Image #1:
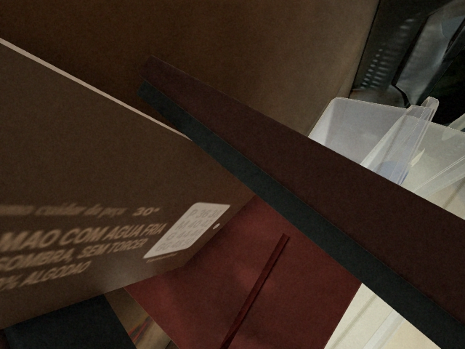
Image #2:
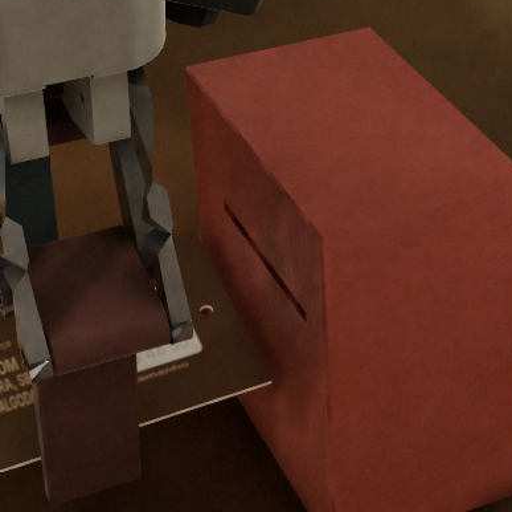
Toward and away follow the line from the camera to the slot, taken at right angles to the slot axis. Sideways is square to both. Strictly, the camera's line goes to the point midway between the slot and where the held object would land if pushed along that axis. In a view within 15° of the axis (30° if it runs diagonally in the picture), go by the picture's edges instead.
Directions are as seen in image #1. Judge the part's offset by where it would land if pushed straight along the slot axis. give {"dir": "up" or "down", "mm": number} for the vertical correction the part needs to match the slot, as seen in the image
{"dir": "down", "mm": 27.8}

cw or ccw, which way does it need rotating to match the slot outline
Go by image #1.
ccw

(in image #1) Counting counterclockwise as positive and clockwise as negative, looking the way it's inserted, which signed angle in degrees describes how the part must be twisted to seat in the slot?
17°
